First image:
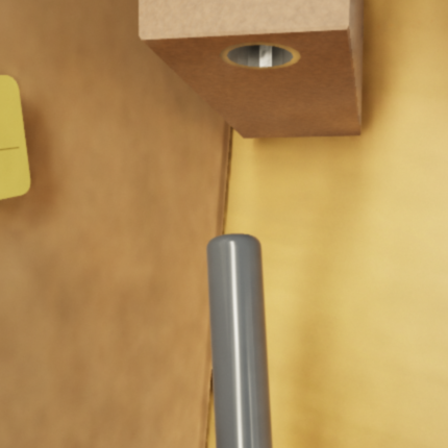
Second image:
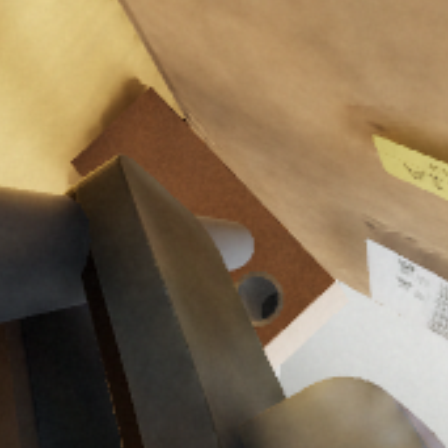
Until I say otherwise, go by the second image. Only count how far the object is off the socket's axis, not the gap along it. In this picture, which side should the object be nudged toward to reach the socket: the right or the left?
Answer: It should be nudged toward the left.

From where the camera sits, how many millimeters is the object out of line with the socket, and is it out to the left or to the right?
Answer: 1.0 mm, to the right

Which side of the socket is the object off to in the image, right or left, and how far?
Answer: Right, 1.0 mm

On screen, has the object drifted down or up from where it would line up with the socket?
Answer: Up

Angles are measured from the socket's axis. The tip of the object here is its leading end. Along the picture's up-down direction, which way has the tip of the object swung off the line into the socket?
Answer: Upward

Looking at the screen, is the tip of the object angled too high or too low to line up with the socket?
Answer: Too high

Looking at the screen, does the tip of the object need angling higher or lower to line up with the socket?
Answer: Lower

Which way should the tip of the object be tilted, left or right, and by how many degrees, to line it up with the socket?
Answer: Right, 2 degrees

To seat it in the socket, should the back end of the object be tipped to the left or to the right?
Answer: left
